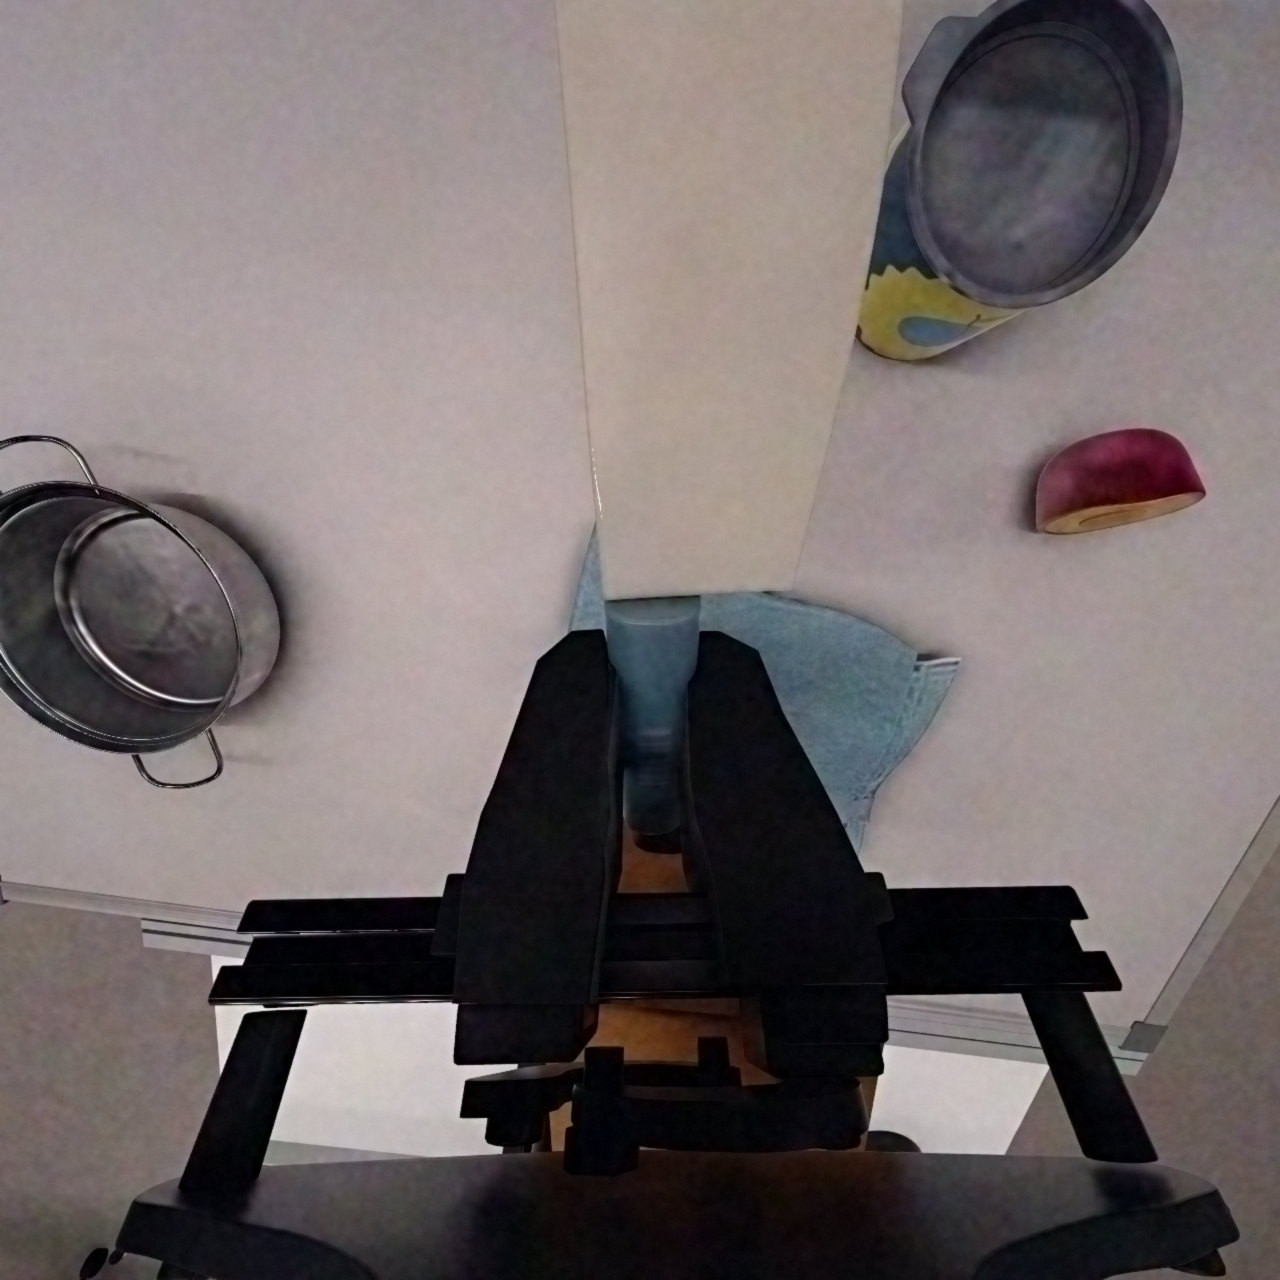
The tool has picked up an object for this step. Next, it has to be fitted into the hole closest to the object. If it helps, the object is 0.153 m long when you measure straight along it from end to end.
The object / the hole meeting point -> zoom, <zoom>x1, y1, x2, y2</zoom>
<zoom>460, 630, 770, 940</zoom>
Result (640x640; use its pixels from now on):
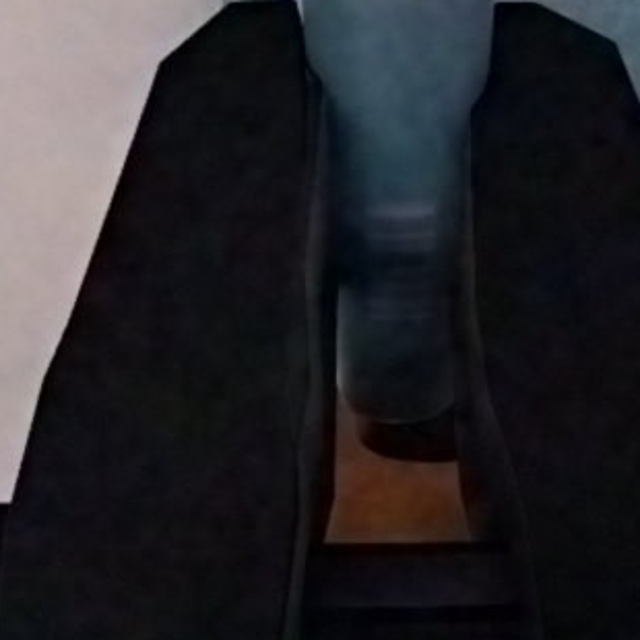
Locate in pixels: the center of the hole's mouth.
(421, 415)
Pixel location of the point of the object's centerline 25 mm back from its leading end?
(397, 293)
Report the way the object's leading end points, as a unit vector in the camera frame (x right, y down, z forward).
[0.02, 0.75, 0.66]
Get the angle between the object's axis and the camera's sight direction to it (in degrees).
27
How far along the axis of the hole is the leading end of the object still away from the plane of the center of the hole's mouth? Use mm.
4 mm
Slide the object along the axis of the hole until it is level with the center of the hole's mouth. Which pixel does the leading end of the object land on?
(397, 447)
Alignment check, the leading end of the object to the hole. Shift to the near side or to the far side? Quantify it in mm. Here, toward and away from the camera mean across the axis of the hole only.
6 mm to the far side
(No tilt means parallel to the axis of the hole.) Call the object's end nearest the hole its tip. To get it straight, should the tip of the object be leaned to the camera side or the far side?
Lean it 26° to the camera side.
